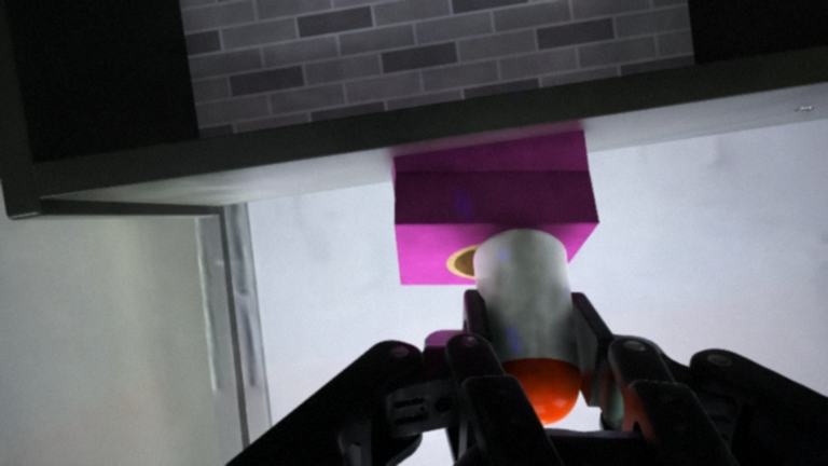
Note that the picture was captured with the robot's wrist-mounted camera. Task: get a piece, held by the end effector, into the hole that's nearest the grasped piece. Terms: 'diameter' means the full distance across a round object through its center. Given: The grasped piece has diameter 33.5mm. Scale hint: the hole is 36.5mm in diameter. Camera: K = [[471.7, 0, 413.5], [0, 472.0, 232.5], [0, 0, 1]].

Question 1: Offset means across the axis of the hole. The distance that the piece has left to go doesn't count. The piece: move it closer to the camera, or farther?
Farther

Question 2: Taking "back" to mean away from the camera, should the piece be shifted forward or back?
back

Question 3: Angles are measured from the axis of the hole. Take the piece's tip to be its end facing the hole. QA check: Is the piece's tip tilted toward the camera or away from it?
The tip is tilted 10.9° away from the camera.

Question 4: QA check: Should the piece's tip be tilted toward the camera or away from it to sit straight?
The tip should be tilted 10.9° toward the camera.

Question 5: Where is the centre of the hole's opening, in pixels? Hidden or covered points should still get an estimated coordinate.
x=496, y=262

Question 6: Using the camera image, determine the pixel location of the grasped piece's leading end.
x=518, y=252

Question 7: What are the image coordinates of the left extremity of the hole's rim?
x=454, y=266

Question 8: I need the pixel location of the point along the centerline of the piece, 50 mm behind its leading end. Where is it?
x=533, y=386

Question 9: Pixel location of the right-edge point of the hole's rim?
x=540, y=259

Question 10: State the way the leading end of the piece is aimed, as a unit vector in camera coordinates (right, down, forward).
[0.04, -0.80, 0.60]

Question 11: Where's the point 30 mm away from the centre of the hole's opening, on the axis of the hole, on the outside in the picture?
x=502, y=332

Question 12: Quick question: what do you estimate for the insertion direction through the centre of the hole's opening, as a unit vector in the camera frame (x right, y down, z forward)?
[0.00, -0.90, 0.44]

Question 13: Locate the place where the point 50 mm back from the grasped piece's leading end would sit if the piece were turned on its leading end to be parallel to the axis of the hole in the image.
x=533, y=393

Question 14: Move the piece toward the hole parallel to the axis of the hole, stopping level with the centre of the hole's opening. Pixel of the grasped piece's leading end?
x=516, y=236

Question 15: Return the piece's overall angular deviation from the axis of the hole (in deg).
10.9 deg
